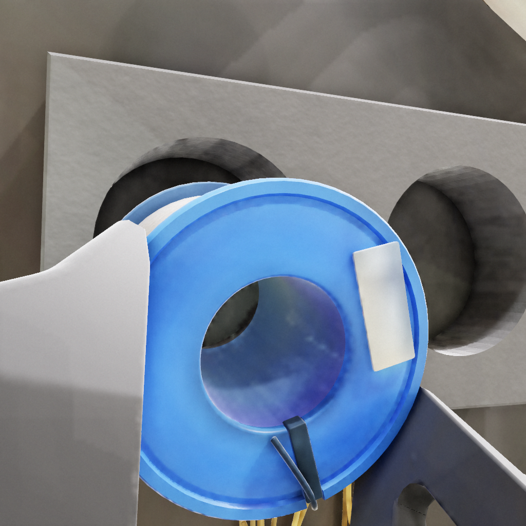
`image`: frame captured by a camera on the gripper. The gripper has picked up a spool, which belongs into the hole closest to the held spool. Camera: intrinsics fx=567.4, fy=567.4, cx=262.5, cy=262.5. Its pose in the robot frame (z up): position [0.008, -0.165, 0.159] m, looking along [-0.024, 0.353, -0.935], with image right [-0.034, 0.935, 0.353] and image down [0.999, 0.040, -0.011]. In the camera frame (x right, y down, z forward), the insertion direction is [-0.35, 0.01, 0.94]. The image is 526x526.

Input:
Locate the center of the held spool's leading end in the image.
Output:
(208, 296)
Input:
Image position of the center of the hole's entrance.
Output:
(210, 250)
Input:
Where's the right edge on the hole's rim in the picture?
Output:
(313, 251)
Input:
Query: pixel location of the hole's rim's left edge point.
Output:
(92, 249)
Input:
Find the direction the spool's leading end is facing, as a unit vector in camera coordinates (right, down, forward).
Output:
[-0.33, -0.15, 0.93]
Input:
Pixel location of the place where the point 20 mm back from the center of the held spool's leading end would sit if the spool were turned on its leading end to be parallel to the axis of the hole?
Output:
(238, 301)
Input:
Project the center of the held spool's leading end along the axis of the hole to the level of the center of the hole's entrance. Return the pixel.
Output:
(194, 294)
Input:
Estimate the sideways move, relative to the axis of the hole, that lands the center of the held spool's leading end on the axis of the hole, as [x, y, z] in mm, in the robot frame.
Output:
[-10.1, 3.5, 0.0]
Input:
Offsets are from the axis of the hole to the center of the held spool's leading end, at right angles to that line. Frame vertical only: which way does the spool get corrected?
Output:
Toward the top
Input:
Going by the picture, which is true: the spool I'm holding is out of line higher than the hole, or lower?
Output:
lower
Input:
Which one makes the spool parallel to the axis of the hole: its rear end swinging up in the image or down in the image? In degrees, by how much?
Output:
9° up
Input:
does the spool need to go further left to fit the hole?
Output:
no
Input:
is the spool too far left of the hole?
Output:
yes
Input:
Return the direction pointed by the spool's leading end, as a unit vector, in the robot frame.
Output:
[-0.16, 0.01, -0.99]
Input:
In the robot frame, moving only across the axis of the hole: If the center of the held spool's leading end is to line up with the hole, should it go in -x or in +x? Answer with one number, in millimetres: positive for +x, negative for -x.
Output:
-10.1
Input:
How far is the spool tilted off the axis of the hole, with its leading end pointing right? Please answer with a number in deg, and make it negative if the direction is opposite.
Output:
1
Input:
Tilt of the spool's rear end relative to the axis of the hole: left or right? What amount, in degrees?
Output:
1° left
